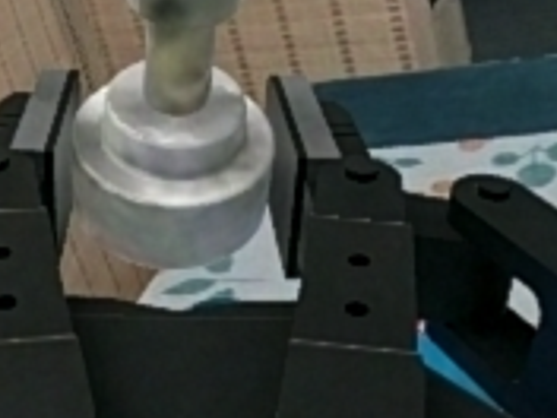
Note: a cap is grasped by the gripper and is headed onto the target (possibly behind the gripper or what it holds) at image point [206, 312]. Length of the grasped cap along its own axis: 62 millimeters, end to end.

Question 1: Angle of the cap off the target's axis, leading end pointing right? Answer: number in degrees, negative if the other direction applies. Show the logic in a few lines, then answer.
Leading end at x=168, y=198
30 mm back along its center line: x=178, y=69
If it were straight, that would be at x=123, y=49
The difference has a component of 46.1 px right
At about 5.91 px/mm, that's 46.1 / 5.91 = 7.8 mm
Its top leans asin(7.8 / 30) = 15° that way, so its leading end points left
Final answer: -15

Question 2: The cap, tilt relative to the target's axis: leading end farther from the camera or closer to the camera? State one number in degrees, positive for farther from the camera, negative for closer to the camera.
+21

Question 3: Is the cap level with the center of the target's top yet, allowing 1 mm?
no

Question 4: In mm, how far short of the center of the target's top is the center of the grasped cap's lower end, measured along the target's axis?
29.0 mm

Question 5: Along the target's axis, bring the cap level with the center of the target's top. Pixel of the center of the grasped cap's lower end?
x=207, y=319
